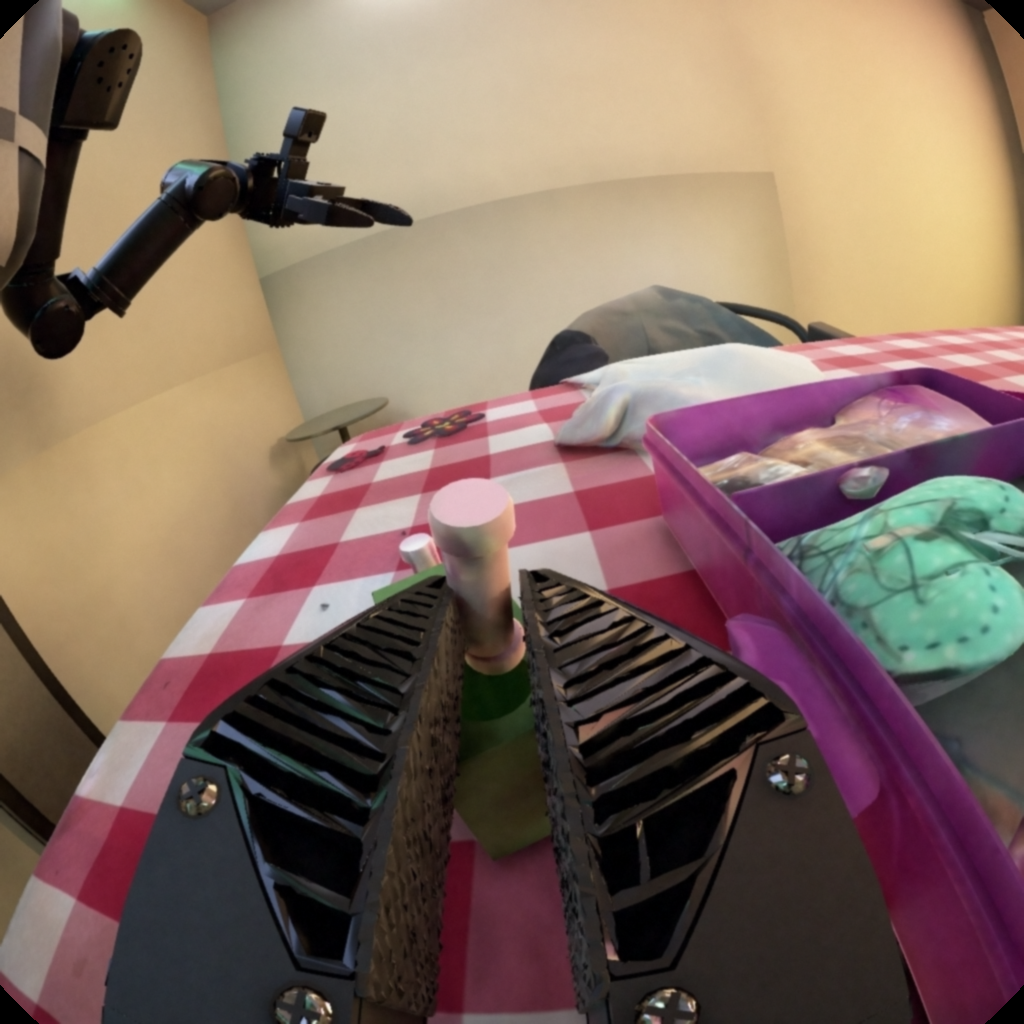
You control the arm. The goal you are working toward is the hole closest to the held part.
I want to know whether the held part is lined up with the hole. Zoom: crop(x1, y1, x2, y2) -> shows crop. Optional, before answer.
crop(310, 380, 660, 730)
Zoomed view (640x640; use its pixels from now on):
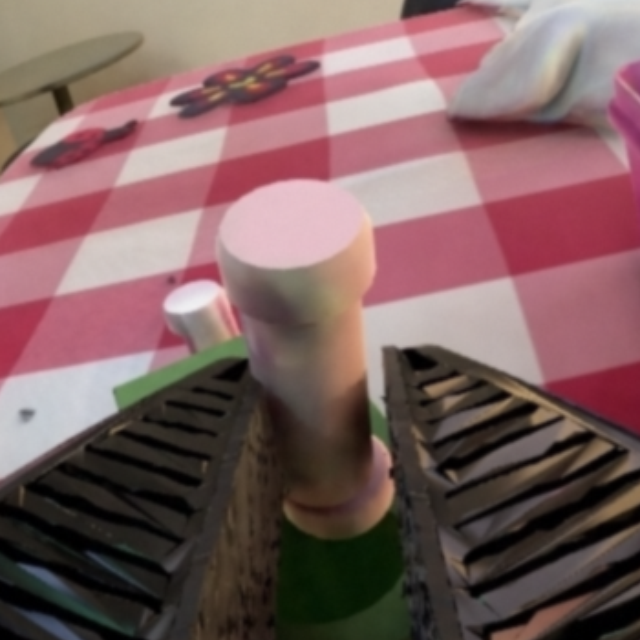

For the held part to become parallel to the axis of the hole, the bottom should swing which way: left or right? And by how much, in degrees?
5° right

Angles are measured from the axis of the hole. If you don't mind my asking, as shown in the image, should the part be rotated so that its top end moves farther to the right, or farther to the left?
Its top end should move 5° farther to the left.

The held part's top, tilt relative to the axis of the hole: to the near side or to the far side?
near side

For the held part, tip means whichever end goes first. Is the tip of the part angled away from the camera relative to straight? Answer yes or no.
yes
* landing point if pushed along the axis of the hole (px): [342, 509]
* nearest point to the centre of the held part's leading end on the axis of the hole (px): [322, 546]

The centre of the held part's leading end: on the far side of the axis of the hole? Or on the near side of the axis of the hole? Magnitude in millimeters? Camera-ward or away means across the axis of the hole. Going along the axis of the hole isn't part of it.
6.6 mm to the far side
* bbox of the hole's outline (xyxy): [246, 500, 410, 623]
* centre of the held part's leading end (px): [337, 497]
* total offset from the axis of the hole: 7.4 mm
